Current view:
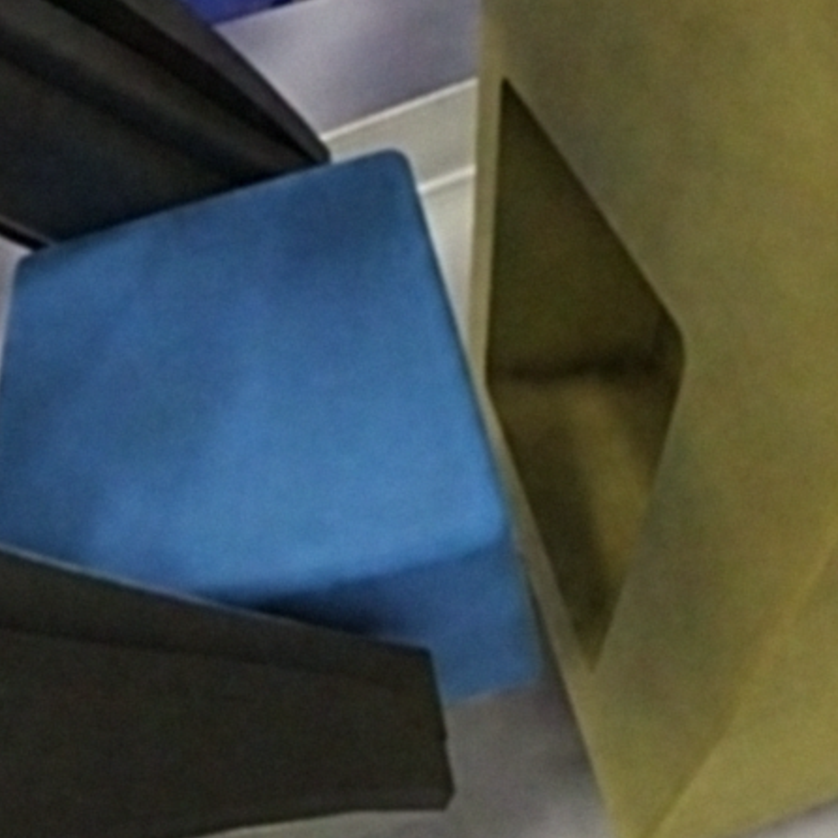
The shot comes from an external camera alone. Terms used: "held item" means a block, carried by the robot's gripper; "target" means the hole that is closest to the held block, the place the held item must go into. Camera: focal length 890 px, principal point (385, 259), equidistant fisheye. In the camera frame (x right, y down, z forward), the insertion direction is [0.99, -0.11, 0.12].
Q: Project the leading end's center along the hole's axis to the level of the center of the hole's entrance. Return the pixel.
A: (565, 413)
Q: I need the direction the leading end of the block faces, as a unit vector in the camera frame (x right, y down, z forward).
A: [0.96, -0.26, -0.04]
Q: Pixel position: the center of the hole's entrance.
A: (551, 370)
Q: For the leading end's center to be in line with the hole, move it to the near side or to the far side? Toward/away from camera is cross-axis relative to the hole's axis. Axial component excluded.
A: far side
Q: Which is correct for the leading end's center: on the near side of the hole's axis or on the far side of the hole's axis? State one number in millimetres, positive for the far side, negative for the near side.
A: -2.4
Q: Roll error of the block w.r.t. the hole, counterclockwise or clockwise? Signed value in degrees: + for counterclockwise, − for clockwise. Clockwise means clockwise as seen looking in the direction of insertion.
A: -11
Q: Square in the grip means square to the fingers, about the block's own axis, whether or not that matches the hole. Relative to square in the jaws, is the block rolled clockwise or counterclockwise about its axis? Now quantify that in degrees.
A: clockwise, 1°
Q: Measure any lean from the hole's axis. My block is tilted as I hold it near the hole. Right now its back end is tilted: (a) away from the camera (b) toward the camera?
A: a
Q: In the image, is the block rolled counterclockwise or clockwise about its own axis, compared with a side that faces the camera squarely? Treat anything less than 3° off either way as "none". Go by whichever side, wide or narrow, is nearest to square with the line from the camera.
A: counterclockwise
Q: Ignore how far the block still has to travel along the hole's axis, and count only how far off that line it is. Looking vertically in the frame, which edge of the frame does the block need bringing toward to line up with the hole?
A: The top edge
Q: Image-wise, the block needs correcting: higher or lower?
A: Higher
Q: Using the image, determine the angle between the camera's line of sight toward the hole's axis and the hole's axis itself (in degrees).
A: 73°
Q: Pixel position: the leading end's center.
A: (481, 425)
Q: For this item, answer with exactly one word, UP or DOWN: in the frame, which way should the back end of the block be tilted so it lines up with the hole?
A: UP
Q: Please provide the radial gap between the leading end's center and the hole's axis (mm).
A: 4.6 mm
